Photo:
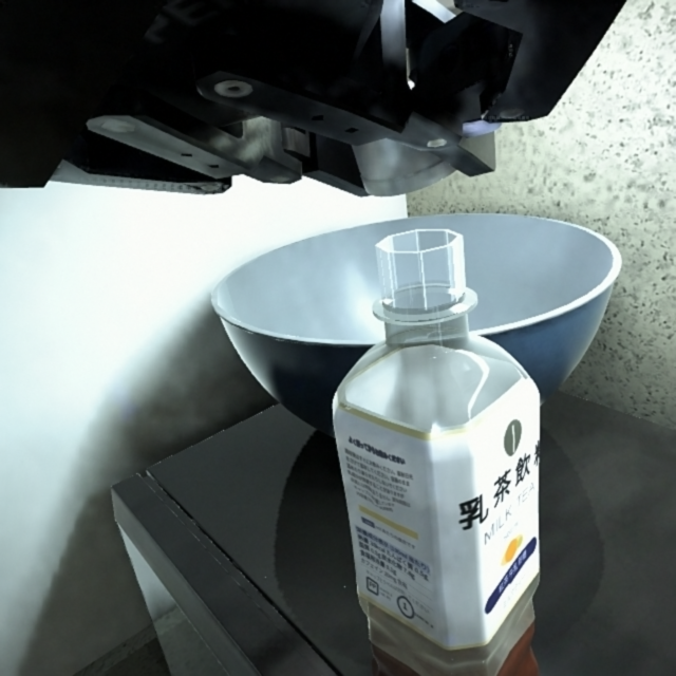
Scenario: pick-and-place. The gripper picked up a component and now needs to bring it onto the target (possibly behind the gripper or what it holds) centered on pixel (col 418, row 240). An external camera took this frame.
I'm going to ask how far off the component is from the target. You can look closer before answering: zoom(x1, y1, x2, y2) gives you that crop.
zoom(370, 130, 530, 290)
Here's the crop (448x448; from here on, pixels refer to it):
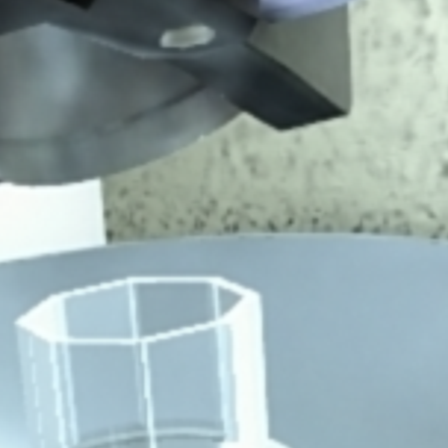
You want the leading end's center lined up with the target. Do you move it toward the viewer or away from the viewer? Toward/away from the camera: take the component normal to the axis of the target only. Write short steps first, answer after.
Leading end at [129, 113], target at [137, 307]
Gap along the axis ≈ 20.4 mm
Pushed straight on, it lands at [145, 302]
Its miss has a component of 4.6 px away from the viewer
Scale that way ≈ 2.37 px/mm
Offset = 4.6 / 2.37 = 1.9 mm
Answer: Toward
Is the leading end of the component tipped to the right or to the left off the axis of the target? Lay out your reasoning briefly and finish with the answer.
Leading end at [129, 113]
10 mm back along its center line: [101, 23]
If it were straight, that would be at [122, 14]
The difference has a component of 21.2 px to the left
At about 9.87 px/mm, that's 21.2 / 9.87 = 2.1 mm
Its top leans asin(2.1 / 10) = 12° that way, so its leading end points to the right
Answer: Right
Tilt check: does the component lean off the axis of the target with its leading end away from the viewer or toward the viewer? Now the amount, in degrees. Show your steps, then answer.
If it were straight, the component would be seen about 81° from end-on
It's seen about 70° from end-on
Its top leans 81 - 70 = 11° toward the viewer, so its leading end points away from the viewer
Answer: 11° away
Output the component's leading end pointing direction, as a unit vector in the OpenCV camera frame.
[0.36, 0.77, 0.53]
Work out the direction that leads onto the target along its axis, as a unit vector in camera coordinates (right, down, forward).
[0.13, 0.91, 0.40]
